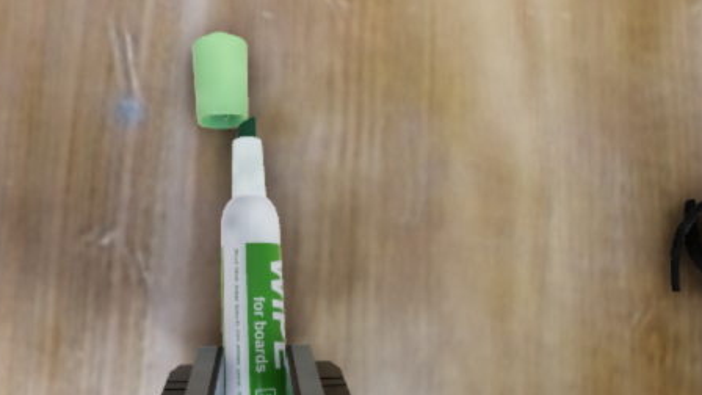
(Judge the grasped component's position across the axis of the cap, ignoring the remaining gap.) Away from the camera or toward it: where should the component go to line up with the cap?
Away from it

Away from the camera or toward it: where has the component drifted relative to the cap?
Toward it

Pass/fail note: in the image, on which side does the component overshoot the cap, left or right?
Right
